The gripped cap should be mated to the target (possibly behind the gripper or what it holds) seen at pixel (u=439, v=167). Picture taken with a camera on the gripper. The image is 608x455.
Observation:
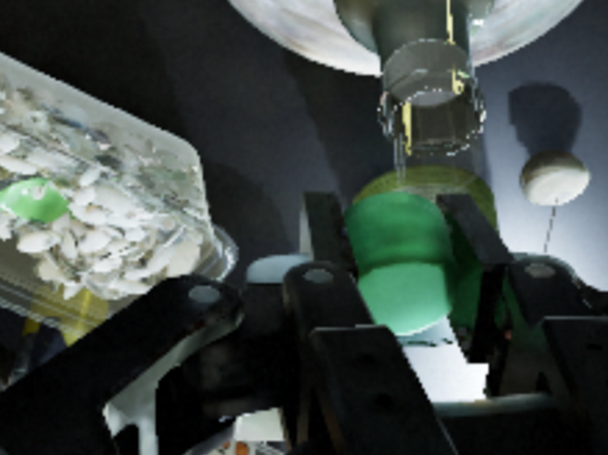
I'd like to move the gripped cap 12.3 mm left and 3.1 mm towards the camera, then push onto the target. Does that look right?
Not yet. That move goes the wrong way. Swing the gripped cap's tail end 6 deg left and 9 deg away from the camera, pivoting on its leading end. Shift the gripped cap 12.3 mm right and 3.1 mm towards the camera. Then guide it straight on.
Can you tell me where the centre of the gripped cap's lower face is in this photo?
(388, 235)
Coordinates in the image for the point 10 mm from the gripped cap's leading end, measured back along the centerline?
(394, 268)
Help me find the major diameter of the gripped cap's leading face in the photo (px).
118
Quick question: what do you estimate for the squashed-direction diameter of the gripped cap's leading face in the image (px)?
82
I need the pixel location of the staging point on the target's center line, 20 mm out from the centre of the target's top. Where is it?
(447, 240)
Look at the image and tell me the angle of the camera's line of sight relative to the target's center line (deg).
49
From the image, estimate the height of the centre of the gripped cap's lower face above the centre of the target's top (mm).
14.9
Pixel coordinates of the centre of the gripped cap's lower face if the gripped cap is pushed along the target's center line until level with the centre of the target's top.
(385, 181)
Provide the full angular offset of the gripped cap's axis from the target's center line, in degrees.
11
